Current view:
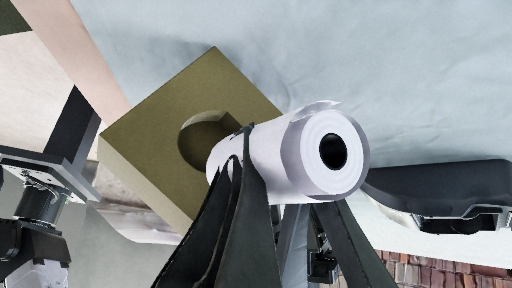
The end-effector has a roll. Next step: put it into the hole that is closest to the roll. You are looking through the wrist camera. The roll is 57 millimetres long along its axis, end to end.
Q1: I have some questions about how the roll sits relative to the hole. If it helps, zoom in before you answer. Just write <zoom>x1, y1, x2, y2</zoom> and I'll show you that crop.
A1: <zoom>90, 0, 350, 260</zoom>
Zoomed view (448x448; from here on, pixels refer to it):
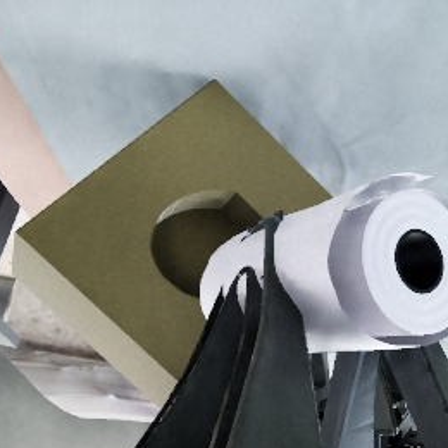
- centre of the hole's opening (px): (217, 245)
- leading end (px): (266, 291)
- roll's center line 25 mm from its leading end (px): (317, 280)
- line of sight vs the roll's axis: 29 deg
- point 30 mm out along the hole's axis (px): (256, 208)
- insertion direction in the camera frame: [-0.44, 0.33, 0.84]
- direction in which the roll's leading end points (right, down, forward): [-0.50, 0.17, 0.85]
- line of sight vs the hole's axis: 28 deg
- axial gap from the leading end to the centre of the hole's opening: 1.97 cm
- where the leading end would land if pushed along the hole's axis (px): (239, 308)
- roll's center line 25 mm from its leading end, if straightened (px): (310, 263)
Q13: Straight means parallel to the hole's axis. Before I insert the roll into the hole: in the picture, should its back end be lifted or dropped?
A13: Lifted
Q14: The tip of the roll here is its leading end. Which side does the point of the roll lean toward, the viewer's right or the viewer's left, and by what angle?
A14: The viewer's left, 4°
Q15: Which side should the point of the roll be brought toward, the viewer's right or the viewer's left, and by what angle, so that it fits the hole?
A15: The viewer's right, 4°
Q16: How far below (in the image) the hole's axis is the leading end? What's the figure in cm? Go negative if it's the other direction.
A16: 1.88
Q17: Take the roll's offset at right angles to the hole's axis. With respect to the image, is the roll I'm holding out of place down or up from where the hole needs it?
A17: down
